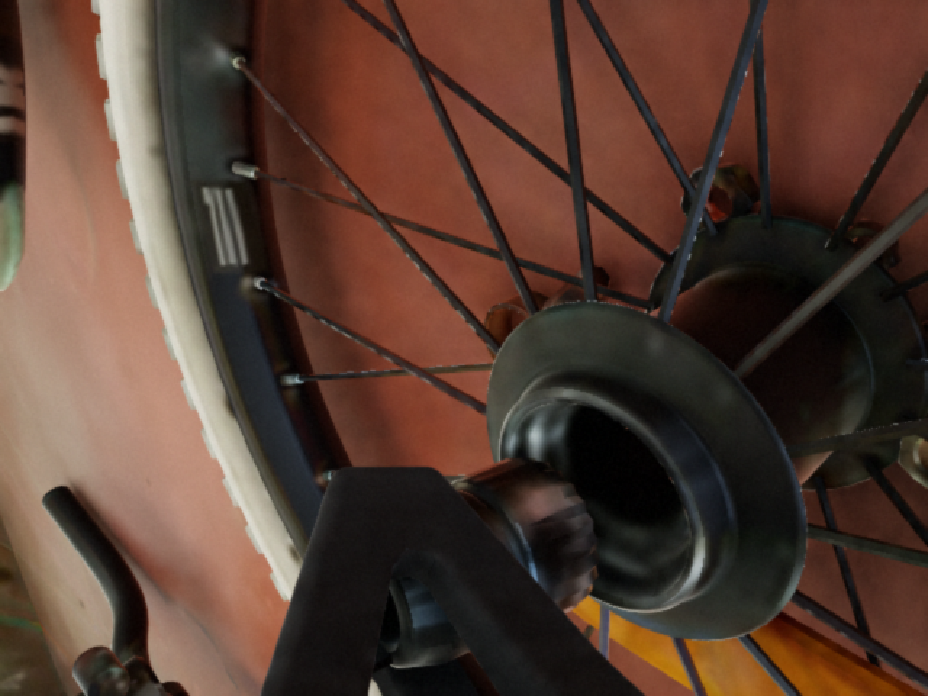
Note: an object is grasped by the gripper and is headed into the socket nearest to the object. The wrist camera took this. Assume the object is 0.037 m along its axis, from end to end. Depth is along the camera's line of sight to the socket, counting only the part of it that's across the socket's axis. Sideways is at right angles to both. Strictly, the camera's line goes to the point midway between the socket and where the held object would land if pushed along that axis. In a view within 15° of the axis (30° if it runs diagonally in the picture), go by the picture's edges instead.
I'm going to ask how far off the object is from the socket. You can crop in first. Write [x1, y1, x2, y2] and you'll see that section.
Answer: [340, 216, 820, 696]
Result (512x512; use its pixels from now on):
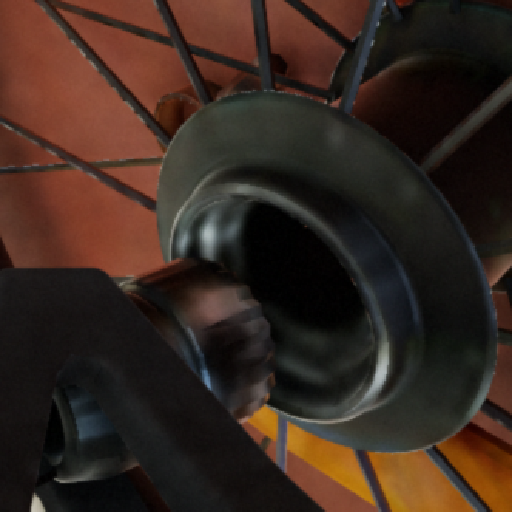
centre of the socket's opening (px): x=265, y=308
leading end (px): x=224, y=332
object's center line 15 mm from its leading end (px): x=140, y=369
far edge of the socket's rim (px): x=211, y=351
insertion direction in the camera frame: [0.69, -0.37, 0.62]
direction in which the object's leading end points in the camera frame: [0.80, -0.21, 0.56]
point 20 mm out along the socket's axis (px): x=172, y=382
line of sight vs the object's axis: 54.4°
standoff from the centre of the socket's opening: 6 mm
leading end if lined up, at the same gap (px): x=239, y=329
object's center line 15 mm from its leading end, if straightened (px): x=153, y=389
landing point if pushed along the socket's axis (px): x=250, y=311
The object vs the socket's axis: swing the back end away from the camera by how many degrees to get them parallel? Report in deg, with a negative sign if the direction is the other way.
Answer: -0.1
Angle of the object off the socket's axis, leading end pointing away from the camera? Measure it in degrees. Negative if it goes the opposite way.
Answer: -0.1
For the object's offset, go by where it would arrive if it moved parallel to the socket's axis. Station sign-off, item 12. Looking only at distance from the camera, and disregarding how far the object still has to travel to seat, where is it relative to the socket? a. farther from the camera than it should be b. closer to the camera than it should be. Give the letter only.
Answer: a
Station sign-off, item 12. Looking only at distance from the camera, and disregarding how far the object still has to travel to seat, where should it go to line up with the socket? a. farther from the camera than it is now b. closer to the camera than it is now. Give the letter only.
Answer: b
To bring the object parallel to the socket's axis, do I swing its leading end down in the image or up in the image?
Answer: up
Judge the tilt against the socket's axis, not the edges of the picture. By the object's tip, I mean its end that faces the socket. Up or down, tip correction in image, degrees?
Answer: Up 11.6°
